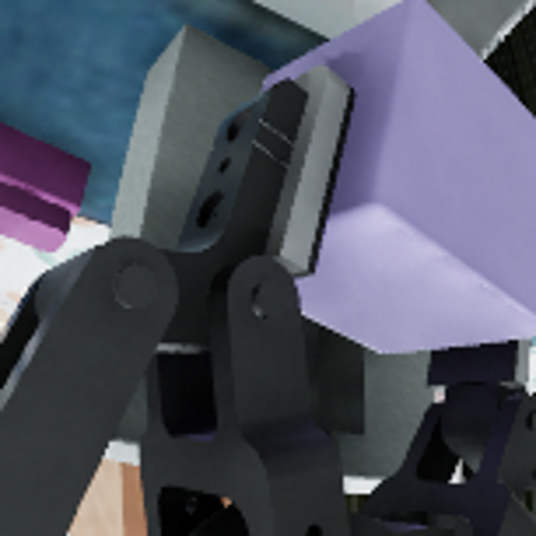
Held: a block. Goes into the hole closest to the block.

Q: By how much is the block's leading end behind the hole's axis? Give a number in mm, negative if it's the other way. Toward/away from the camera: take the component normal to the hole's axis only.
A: -5

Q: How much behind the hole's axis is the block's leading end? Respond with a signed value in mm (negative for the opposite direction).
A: -5

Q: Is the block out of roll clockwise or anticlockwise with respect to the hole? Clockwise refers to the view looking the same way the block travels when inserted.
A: Clockwise

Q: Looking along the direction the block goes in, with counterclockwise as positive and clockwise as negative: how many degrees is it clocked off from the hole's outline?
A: -6°

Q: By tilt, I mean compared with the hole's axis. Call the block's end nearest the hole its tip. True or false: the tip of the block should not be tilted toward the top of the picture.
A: True

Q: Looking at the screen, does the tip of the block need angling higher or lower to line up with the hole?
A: Lower

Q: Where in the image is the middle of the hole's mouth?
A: [285, 336]

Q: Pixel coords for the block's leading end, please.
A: [322, 222]

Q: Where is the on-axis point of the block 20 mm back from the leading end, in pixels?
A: [388, 202]

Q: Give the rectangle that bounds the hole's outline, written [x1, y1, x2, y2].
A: [185, 225, 365, 436]

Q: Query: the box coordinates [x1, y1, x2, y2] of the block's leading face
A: [199, 80, 409, 355]

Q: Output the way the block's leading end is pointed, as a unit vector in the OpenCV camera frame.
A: [-0.72, 0.25, 0.65]

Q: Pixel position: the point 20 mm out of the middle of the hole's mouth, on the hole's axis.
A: [331, 315]

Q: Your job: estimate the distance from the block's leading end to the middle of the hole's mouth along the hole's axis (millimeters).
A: 38

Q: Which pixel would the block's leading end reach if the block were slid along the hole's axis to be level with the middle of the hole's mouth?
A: [237, 277]

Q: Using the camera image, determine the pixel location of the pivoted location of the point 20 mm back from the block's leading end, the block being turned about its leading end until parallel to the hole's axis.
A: [382, 184]

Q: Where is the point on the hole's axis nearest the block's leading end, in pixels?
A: [378, 292]
